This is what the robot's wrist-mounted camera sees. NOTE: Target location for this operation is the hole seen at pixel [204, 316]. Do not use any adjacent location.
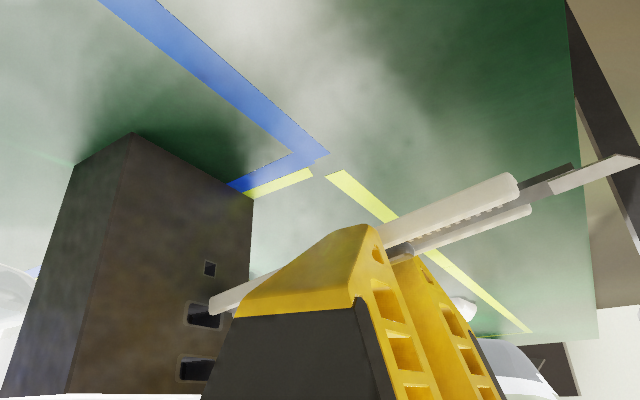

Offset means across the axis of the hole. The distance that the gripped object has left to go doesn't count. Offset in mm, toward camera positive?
-7.8 mm
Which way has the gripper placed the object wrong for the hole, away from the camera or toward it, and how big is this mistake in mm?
Away from the camera, 7.8 mm.
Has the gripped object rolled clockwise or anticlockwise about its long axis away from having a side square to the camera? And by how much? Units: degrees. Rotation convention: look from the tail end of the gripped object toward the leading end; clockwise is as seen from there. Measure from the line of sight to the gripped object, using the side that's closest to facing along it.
Clockwise, 26°
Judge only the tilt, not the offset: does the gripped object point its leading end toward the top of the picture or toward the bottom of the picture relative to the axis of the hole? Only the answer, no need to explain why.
Down
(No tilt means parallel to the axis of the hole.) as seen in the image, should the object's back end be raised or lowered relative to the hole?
it should be lowered.
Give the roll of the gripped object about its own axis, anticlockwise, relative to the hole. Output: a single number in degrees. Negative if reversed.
-1
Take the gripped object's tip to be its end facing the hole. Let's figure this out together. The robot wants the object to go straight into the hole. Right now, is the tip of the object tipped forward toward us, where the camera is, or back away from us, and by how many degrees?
Back away from us, 3 degrees.
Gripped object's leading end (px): [222, 309]
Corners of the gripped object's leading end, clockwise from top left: [207, 297], [237, 304], [237, 321], [206, 315]
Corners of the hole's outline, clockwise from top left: [189, 302], [221, 309], [219, 329], [186, 323]
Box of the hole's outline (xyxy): [186, 302, 221, 329]
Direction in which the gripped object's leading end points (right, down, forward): [-0.77, 0.39, 0.50]
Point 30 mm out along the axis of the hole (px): [264, 304]
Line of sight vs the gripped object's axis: 41°
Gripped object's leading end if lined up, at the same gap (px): [208, 315]
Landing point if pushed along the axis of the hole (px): [219, 310]
